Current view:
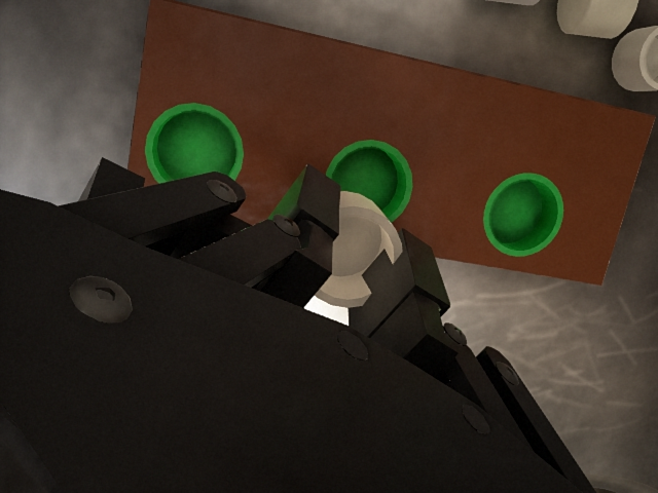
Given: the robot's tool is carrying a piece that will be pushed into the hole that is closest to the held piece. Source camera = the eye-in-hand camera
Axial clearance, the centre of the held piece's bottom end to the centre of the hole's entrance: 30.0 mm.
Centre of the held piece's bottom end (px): (341, 236)
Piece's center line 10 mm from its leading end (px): (347, 251)
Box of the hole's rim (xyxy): [330, 146, 406, 223]
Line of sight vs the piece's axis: 17.4 deg
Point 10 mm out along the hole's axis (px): (378, 191)
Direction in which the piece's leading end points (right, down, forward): [-0.10, -0.29, 0.95]
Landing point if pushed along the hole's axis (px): (320, 209)
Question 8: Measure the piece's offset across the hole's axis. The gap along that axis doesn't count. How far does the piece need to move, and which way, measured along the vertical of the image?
5.7 mm toward the top
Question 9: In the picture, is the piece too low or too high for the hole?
It's too low in the picture.
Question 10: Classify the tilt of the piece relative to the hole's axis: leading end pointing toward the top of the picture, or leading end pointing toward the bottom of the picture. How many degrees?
Up, 2.9 deg
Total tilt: 4.2 deg
